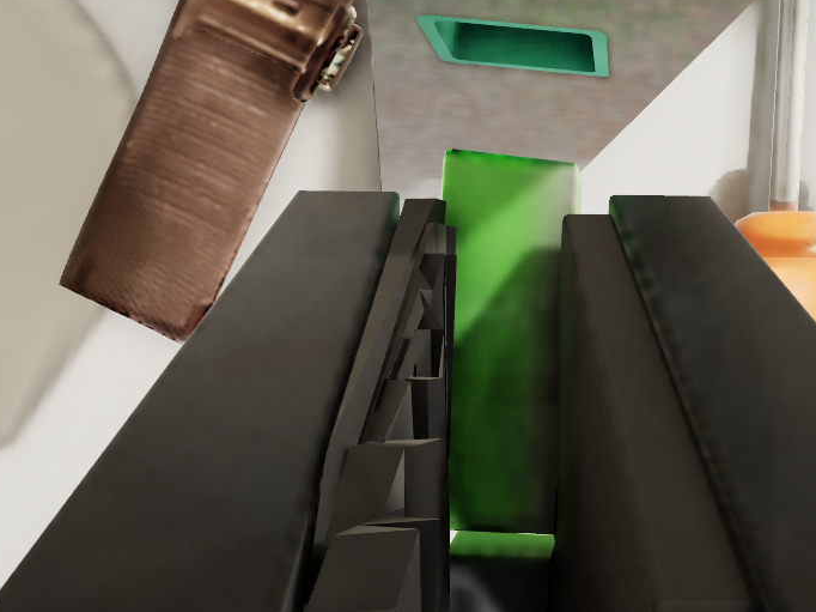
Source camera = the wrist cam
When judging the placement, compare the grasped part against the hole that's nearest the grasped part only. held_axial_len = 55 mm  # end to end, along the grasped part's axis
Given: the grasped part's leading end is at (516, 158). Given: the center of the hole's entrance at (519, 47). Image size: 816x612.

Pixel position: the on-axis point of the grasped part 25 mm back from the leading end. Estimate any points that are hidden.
(499, 523)
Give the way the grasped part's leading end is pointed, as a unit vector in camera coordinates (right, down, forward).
[0.05, -1.00, 0.07]
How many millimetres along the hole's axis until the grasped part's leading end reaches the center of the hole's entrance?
7.6 mm
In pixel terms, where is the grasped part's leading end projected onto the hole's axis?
(512, 157)
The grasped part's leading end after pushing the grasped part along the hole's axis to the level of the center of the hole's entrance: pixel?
(524, 49)
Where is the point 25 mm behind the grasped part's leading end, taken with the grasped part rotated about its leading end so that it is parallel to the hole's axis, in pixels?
(490, 520)
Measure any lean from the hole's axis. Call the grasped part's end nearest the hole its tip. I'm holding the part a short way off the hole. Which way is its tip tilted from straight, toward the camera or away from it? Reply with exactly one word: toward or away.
away
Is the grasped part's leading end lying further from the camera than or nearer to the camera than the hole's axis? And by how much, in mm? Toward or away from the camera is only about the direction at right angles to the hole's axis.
Further, 0.2 mm
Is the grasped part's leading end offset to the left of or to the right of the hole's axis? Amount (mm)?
Right, 0.3 mm
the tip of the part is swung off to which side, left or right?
left
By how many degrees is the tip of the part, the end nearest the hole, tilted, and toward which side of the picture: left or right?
2° to the left
